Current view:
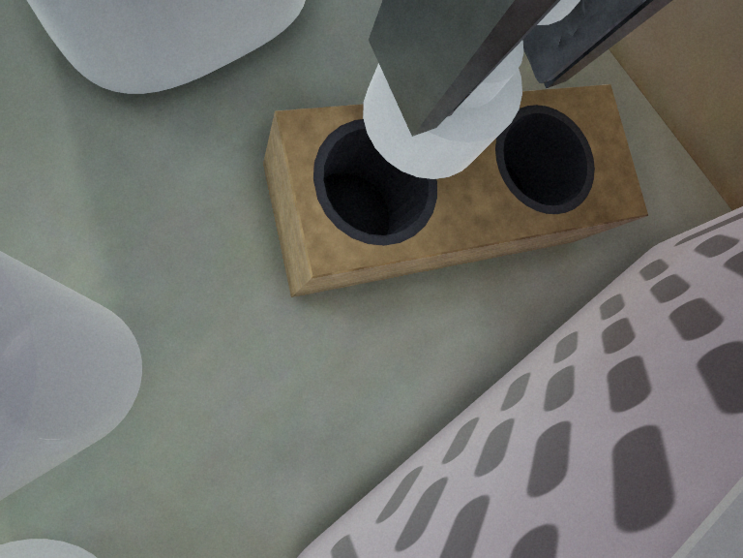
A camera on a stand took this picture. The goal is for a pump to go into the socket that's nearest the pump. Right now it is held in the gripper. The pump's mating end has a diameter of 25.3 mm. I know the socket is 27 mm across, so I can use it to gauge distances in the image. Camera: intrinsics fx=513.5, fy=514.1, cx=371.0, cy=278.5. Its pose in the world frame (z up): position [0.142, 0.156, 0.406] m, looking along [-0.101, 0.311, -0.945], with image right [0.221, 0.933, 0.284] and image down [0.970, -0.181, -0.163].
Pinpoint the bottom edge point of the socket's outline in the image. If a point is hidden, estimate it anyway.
(377, 235)
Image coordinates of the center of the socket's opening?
(377, 180)
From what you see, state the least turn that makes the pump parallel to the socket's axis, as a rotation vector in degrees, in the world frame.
[-1, 6, 0]
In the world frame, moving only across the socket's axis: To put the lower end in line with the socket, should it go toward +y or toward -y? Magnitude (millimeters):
-y, 2.2 mm
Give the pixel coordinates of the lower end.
(424, 120)
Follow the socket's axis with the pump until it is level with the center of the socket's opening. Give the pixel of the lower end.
(383, 169)
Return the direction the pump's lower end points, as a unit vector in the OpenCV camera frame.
[-0.24, 0.25, 0.94]
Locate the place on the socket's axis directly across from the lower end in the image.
(417, 134)
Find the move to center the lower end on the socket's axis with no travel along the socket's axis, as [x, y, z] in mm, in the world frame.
[2.7, -2.2, 0.0]
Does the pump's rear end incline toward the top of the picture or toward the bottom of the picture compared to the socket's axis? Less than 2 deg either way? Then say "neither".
up
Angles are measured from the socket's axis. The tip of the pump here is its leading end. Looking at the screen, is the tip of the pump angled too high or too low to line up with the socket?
Too low
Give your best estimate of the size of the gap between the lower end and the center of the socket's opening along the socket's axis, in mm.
26.1 mm
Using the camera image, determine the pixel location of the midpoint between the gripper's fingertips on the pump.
(475, 58)
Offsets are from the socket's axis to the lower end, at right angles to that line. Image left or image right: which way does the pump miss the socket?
Image right
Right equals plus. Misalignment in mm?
1.5 mm
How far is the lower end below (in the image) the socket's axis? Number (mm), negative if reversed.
-3.2
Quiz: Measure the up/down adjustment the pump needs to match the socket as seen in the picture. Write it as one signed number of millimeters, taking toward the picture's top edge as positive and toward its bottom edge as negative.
-3.2 mm
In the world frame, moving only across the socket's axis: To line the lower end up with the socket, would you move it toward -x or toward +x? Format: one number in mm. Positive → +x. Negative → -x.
+2.7
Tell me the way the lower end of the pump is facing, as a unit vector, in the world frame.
[0.10, 0.02, -1.00]
